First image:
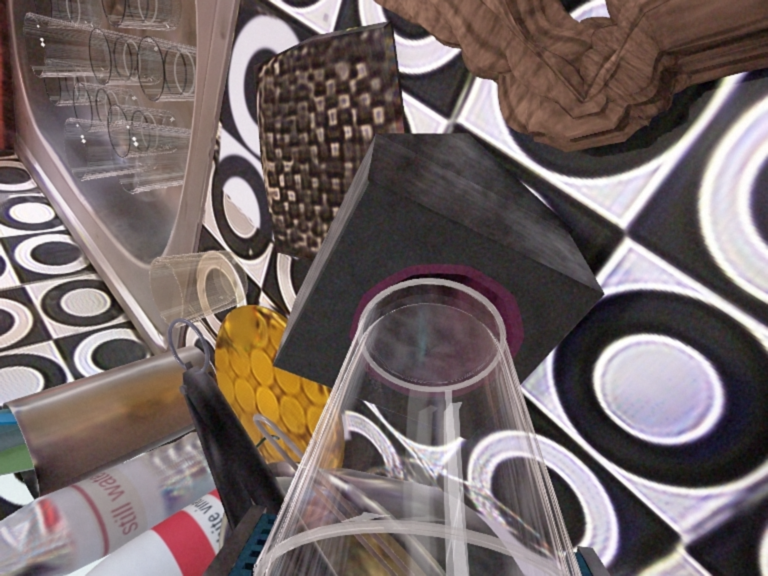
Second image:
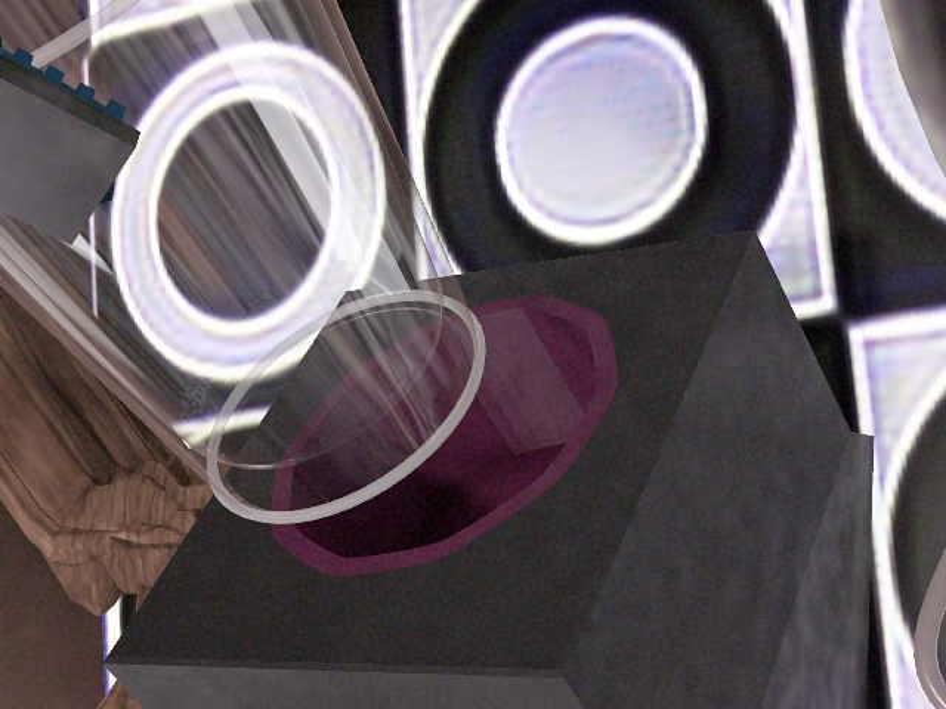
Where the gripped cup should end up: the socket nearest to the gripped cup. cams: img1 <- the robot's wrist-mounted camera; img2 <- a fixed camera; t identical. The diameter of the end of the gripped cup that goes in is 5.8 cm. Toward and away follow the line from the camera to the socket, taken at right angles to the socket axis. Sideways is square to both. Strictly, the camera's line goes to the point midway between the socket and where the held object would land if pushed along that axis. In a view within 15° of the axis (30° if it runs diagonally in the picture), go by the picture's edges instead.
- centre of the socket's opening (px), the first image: (436, 337)
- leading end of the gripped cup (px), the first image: (430, 337)
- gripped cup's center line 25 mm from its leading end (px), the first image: (427, 390)
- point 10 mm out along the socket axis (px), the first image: (437, 354)
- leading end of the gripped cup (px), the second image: (345, 404)
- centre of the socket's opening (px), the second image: (438, 425)
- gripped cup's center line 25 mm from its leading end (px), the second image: (270, 296)
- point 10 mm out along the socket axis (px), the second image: (410, 383)
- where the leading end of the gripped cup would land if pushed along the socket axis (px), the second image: (384, 460)
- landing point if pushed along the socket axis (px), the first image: (429, 315)

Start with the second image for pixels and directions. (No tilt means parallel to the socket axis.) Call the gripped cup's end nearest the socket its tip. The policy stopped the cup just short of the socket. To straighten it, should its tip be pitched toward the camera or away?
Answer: Its tip should be pitched toward the camera.

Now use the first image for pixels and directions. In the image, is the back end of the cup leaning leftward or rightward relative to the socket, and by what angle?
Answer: Leftward, 4°

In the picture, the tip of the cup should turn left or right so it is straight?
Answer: left
